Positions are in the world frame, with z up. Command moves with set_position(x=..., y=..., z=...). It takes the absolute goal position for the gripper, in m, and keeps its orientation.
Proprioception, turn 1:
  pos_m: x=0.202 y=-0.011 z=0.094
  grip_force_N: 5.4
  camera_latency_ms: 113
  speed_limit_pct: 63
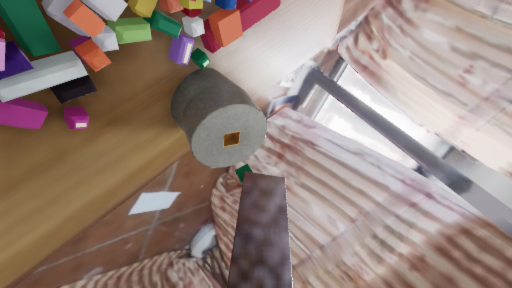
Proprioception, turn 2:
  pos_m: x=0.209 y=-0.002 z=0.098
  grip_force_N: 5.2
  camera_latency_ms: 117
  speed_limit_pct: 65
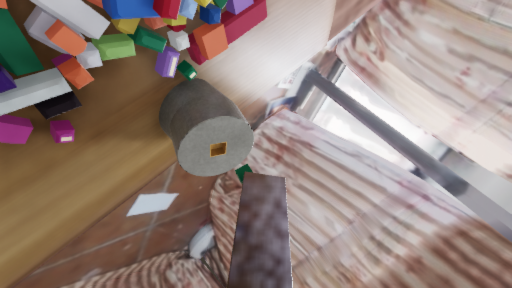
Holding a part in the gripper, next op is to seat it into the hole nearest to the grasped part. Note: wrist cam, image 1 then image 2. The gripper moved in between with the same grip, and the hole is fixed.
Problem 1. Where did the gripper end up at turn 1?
x=0.202 y=-0.011 z=0.094
